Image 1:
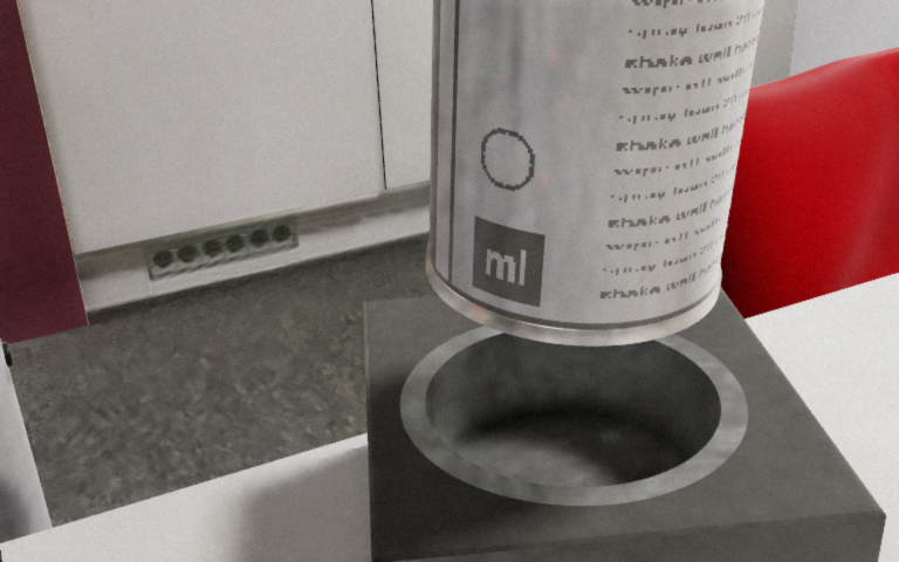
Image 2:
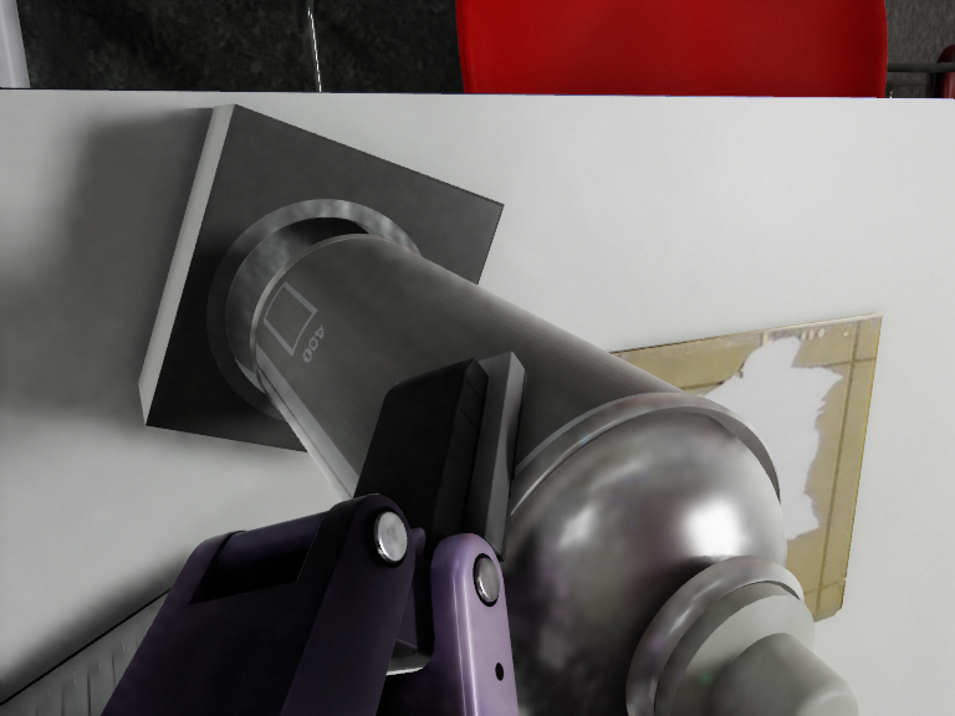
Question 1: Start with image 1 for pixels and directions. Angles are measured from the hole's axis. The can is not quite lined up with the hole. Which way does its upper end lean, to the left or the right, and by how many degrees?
To the right, 4°
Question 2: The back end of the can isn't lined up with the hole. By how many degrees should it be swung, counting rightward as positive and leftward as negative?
-4°
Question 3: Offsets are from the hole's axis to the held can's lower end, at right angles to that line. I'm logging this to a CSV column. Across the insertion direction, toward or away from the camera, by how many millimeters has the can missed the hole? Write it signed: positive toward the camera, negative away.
-1
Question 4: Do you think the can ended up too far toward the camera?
No
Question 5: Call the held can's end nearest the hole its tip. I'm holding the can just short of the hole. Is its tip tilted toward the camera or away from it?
Away from the camera.
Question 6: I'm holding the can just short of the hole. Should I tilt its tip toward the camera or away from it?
Toward the camera.
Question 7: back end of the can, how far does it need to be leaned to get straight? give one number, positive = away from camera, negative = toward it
+2°
